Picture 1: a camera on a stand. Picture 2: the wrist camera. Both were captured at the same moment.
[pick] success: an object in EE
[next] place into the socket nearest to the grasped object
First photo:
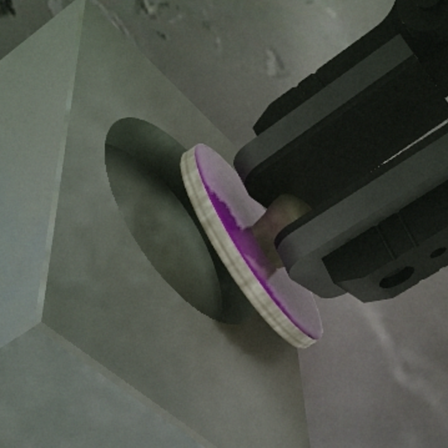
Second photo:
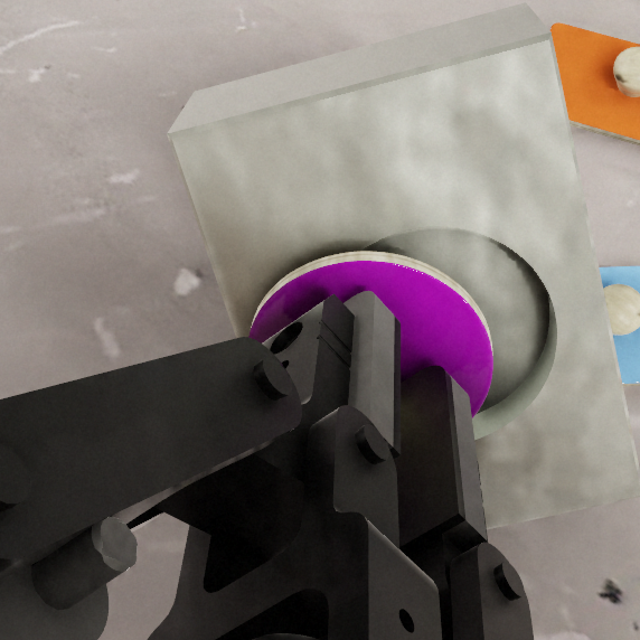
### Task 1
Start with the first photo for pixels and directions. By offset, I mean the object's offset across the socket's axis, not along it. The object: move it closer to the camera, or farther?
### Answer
Closer
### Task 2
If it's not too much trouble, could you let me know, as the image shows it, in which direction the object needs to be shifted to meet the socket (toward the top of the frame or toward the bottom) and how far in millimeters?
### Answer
Toward the top of the frame, 11 mm
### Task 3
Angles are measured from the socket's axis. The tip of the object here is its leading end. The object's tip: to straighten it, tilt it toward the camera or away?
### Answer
Away, by 10°.
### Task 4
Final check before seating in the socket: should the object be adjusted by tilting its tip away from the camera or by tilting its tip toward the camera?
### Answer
It should be adjusted by tilting its tip 10° away from the camera.
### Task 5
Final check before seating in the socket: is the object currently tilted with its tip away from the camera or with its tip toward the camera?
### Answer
It is tilted with its tip 10° toward the camera.
